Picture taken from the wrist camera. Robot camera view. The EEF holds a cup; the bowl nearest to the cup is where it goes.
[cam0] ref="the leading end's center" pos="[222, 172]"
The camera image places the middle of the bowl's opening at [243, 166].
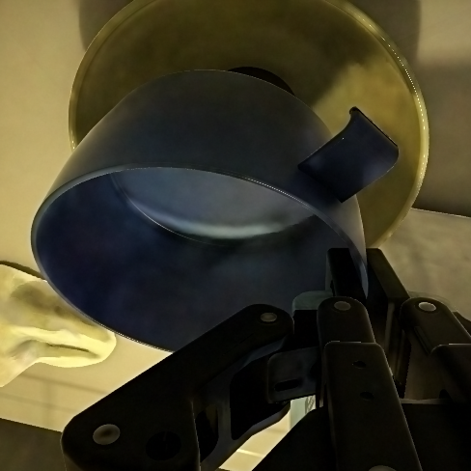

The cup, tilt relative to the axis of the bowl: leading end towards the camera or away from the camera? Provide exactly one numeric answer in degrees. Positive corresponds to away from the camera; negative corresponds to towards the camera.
-10

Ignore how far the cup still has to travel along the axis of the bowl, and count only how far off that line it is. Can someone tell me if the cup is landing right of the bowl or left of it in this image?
It's landing left of it.

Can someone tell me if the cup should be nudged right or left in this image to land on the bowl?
It should be nudged right.

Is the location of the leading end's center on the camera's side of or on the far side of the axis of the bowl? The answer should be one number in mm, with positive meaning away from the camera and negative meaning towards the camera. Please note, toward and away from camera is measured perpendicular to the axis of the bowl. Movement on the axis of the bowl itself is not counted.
-1

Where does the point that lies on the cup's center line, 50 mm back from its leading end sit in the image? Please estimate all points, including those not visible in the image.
[199, 279]

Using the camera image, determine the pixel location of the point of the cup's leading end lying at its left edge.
[104, 145]

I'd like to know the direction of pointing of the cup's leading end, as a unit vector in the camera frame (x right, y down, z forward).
[0.12, -0.78, 0.62]

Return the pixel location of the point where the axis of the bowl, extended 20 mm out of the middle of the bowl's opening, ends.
[236, 195]

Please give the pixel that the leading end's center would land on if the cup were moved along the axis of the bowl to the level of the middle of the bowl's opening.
[225, 160]

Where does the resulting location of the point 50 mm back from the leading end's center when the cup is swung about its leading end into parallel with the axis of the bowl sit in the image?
[199, 260]
